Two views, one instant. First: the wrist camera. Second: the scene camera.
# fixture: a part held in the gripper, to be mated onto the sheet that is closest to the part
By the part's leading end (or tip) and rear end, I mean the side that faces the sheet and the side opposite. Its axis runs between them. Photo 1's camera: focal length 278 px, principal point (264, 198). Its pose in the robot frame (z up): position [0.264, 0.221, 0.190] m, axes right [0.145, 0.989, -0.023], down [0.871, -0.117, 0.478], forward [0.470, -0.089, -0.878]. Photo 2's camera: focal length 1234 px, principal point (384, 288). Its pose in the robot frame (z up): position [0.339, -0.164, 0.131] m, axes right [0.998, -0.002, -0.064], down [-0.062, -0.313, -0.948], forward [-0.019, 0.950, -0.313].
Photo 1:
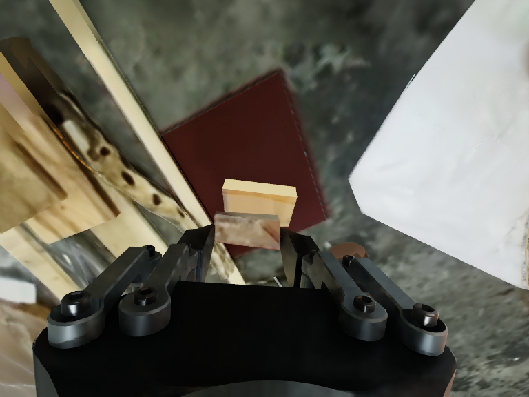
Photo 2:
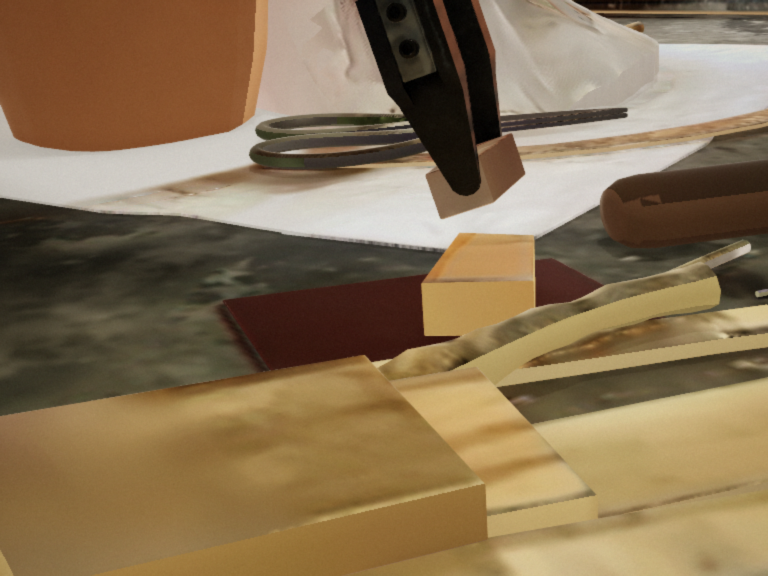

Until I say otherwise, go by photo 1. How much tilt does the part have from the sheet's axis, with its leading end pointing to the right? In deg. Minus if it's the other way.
-3.0
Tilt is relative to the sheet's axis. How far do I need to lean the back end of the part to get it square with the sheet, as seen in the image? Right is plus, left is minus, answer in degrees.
-3.0°
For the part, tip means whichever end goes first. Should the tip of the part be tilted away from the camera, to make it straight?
No
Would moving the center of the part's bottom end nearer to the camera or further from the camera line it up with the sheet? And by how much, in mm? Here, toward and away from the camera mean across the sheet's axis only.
15 mm nearer
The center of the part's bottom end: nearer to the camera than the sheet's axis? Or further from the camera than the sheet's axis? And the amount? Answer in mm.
15 mm further
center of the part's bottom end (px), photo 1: (247, 227)
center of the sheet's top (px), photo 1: (252, 182)
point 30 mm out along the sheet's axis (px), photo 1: (249, 201)
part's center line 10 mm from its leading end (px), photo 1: (248, 232)
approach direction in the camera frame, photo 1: [0.02, -0.48, 0.88]
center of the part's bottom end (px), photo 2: (485, 196)
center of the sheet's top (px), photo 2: (441, 315)
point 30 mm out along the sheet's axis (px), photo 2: (436, 221)
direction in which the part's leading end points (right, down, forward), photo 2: [0.33, 0.93, 0.16]
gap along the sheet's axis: 38 mm
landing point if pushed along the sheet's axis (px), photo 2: (490, 316)
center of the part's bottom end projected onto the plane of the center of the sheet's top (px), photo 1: (251, 199)
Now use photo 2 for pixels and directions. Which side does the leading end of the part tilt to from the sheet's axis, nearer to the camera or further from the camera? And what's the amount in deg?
7.3° nearer
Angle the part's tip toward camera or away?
away
